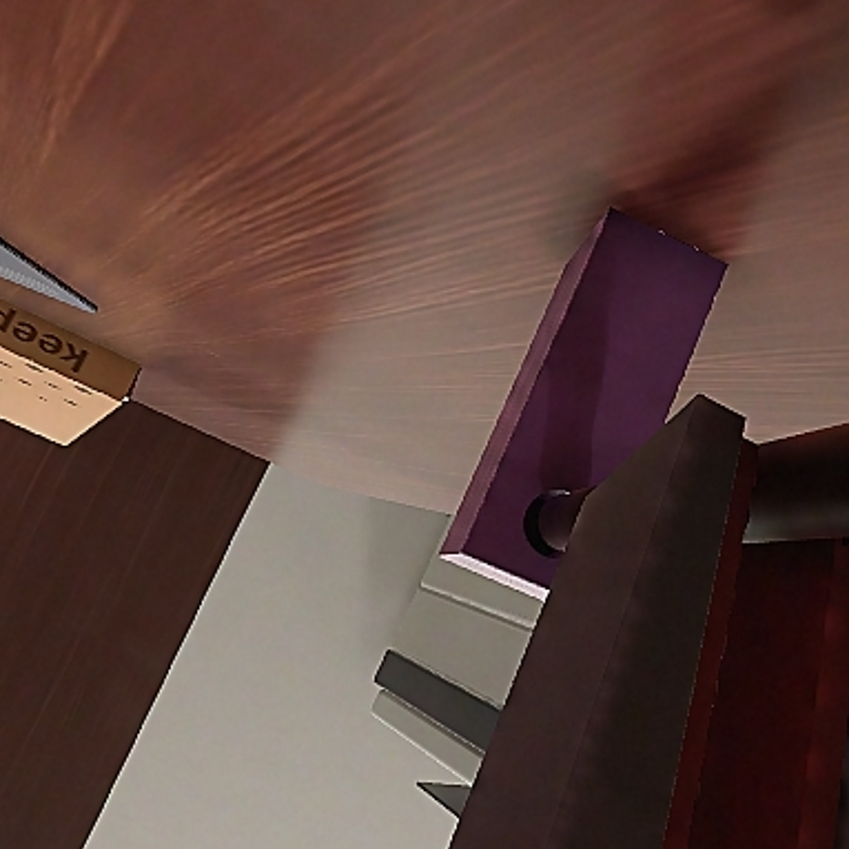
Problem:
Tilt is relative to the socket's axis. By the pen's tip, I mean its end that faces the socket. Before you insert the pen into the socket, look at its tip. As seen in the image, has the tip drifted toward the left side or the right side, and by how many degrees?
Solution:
The left side, 6 degrees
